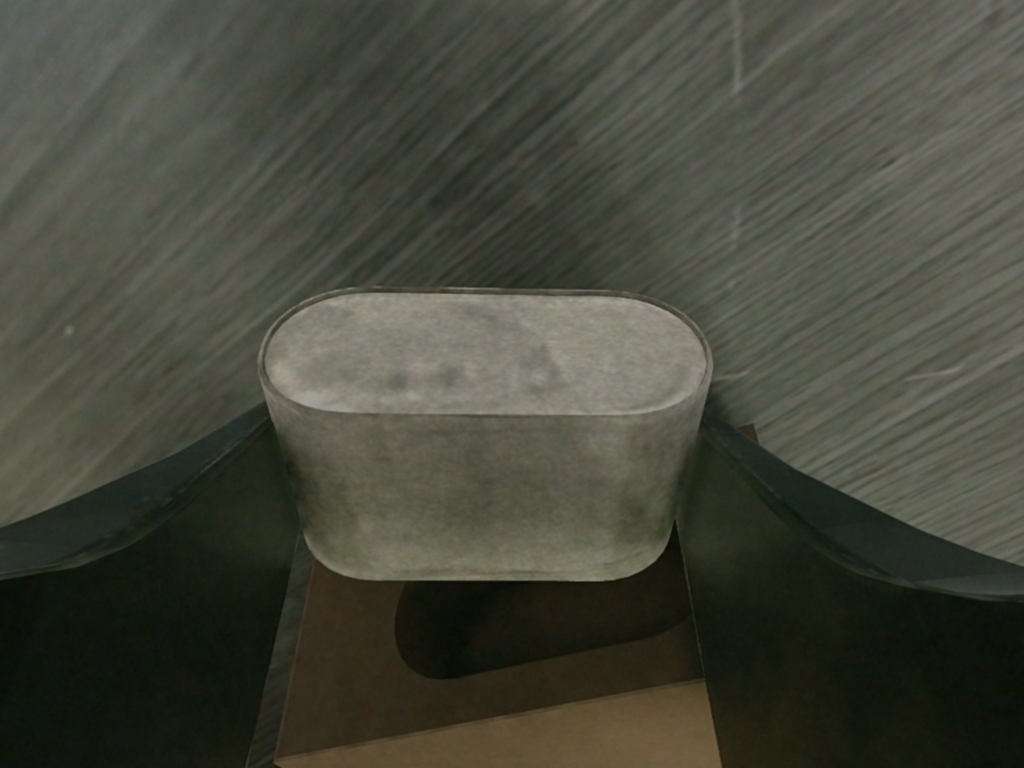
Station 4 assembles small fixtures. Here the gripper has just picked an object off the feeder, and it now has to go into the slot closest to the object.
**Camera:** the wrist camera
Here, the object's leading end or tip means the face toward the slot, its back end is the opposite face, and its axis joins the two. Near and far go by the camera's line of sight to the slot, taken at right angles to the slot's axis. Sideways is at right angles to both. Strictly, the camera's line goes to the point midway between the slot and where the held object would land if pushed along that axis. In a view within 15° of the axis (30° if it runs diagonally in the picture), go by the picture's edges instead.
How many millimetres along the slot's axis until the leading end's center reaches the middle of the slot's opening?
27 mm
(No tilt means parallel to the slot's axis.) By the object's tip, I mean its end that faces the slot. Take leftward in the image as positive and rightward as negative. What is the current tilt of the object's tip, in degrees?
23°
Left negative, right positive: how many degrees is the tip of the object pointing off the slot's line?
-23°
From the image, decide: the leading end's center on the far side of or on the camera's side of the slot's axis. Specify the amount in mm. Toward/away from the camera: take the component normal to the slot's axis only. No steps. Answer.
1 mm to the far side
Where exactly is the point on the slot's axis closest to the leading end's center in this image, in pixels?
(490, 517)
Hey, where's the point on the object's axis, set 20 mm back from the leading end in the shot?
(487, 443)
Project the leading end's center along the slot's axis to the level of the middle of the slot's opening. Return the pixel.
(541, 578)
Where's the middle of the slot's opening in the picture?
(543, 582)
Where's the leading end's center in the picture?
(488, 513)
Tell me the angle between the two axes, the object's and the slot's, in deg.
25
